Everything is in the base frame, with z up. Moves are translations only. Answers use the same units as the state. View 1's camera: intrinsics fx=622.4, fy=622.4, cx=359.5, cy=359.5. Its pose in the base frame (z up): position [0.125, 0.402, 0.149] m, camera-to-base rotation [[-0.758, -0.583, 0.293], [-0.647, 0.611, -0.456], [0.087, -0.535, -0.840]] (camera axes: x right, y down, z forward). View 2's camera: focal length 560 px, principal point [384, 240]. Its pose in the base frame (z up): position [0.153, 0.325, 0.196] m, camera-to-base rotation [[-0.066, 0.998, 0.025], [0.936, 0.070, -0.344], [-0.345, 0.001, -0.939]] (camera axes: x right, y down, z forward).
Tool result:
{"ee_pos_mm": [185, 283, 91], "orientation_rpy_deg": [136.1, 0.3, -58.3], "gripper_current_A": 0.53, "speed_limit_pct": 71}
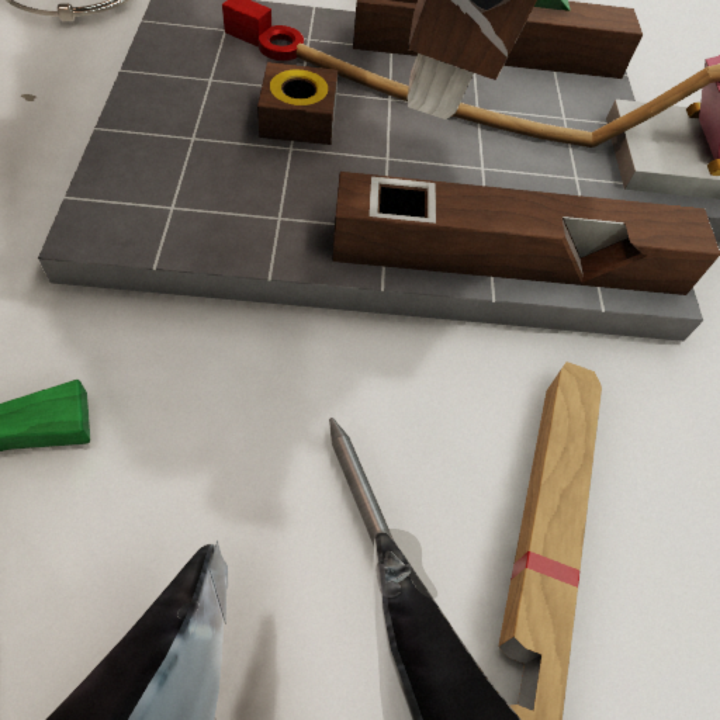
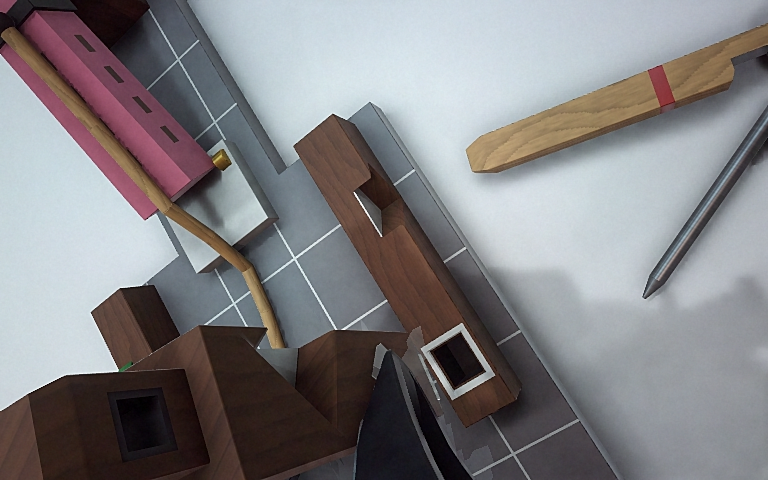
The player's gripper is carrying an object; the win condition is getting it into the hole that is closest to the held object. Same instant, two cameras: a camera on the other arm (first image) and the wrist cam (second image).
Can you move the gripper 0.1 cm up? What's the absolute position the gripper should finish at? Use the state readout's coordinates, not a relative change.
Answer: [185, 283, 92]

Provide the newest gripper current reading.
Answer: 0.53 A
